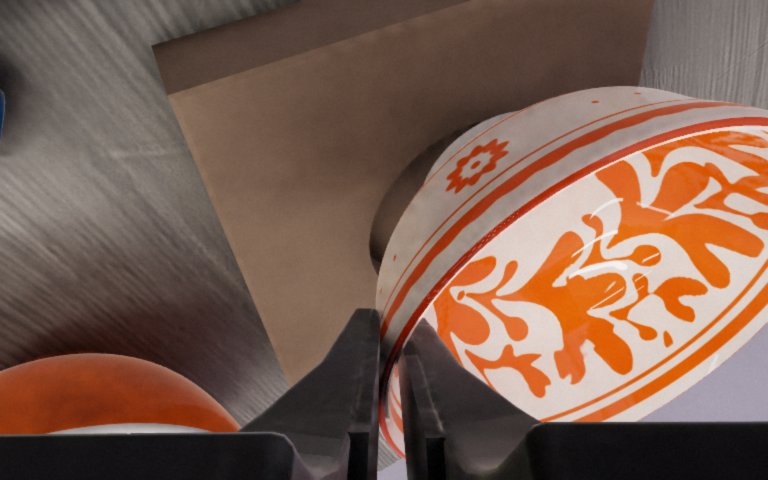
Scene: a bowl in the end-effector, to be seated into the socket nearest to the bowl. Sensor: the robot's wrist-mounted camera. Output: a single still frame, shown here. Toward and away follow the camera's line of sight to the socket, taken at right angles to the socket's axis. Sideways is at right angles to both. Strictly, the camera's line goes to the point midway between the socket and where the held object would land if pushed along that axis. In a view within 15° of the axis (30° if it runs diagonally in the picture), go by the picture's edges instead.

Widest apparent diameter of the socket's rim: 226 px
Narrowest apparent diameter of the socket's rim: 146 px
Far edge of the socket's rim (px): (516, 264)
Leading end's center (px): (497, 184)
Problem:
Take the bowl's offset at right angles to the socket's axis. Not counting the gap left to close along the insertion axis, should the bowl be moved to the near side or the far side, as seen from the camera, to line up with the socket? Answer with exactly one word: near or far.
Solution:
far
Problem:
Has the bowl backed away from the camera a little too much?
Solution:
No
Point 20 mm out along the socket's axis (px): (504, 256)
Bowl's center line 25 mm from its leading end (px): (539, 239)
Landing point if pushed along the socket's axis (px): (483, 169)
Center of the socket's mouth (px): (472, 217)
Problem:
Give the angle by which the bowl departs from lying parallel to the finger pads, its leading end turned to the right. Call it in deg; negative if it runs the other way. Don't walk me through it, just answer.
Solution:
-19
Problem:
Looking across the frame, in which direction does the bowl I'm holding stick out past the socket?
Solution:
To the right.
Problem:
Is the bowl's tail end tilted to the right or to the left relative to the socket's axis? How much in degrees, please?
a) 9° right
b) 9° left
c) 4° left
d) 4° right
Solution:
c
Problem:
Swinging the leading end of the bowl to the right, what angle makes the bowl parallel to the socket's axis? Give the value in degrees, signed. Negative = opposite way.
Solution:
-4
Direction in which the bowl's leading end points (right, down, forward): [-0.33, -0.65, 0.68]
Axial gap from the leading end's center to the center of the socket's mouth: 8 mm
